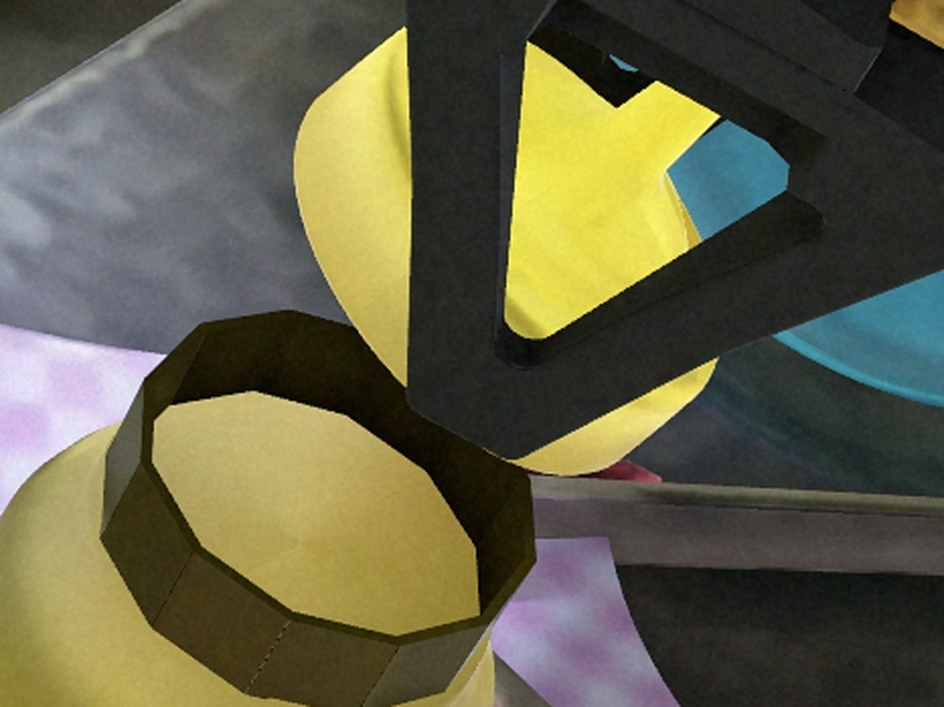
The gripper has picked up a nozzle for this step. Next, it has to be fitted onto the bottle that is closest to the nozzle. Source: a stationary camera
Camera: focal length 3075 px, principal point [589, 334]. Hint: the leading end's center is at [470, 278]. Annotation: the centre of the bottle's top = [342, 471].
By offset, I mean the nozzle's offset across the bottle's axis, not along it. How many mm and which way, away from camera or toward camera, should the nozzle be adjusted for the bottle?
26.9 mm toward the camera.
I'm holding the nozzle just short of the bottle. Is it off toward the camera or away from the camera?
It's off away from the camera.
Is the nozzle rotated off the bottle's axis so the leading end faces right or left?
left
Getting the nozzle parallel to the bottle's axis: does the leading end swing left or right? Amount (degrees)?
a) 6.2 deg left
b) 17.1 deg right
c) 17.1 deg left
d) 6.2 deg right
b
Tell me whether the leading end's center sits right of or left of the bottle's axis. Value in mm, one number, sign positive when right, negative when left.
1.5
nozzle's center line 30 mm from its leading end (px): [641, 138]
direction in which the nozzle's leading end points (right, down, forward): [-0.68, 0.53, 0.51]
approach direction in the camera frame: [-0.42, 0.66, 0.62]
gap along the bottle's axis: 12.9 mm
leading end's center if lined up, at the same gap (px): [384, 399]
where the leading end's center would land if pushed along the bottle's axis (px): [428, 348]
